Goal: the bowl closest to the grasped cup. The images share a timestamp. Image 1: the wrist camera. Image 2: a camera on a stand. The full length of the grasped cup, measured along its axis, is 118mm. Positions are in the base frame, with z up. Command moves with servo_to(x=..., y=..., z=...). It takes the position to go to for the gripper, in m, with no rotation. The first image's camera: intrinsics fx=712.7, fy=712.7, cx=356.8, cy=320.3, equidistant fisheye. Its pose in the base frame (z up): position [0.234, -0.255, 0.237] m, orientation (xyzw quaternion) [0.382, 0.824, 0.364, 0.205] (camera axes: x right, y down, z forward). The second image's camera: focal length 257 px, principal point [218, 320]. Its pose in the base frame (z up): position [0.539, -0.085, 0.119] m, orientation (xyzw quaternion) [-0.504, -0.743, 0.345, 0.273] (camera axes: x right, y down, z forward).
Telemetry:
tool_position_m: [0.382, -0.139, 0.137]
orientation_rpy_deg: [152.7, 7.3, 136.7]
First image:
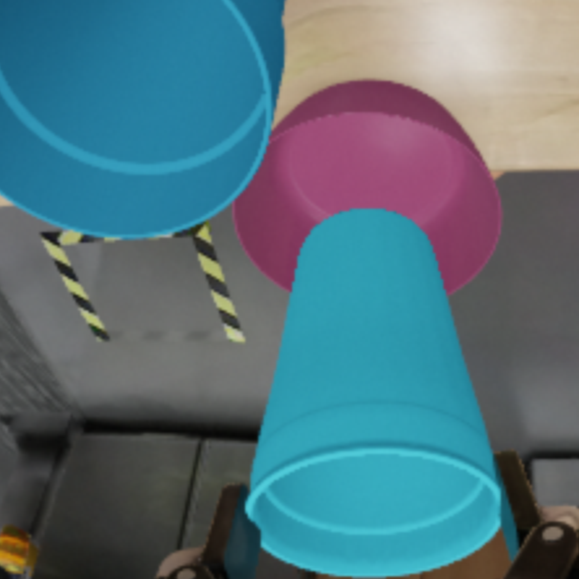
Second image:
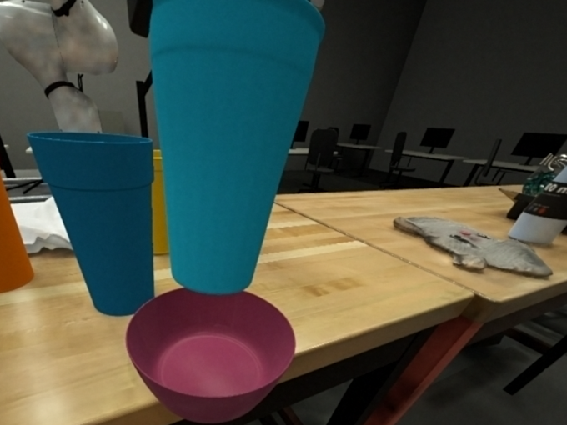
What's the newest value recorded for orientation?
[152.7, 7.3, 136.7]
